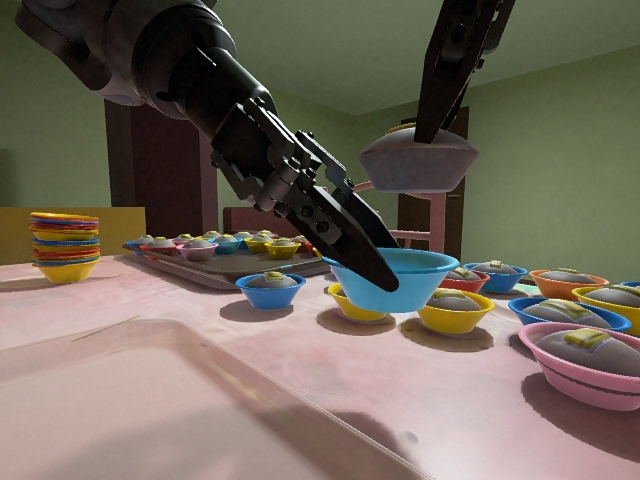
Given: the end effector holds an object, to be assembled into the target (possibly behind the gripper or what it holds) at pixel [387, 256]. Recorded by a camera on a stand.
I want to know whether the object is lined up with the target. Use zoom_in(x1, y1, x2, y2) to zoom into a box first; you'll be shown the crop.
zoom_in(250, 20, 570, 340)
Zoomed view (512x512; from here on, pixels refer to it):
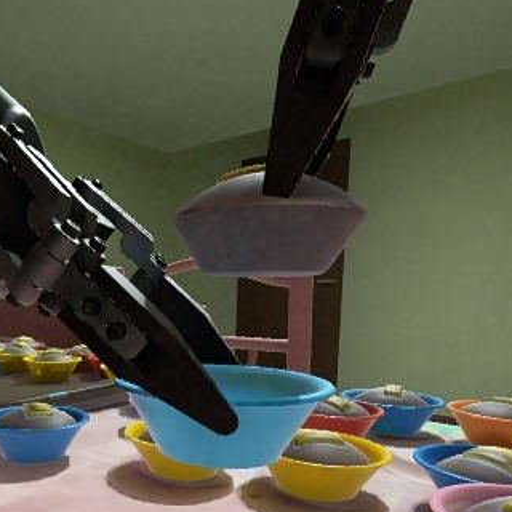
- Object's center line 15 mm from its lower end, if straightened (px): [263, 230]
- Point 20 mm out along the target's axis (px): [221, 324]
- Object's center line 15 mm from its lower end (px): [263, 230]
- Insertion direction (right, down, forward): [-0.01, 0.99, 0.11]
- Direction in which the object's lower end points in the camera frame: [-0.01, 0.99, 0.11]
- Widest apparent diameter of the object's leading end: 127 px
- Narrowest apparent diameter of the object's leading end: 6 px
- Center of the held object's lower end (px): [261, 274]
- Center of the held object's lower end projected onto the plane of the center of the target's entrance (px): [257, 380]
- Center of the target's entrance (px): [220, 378]
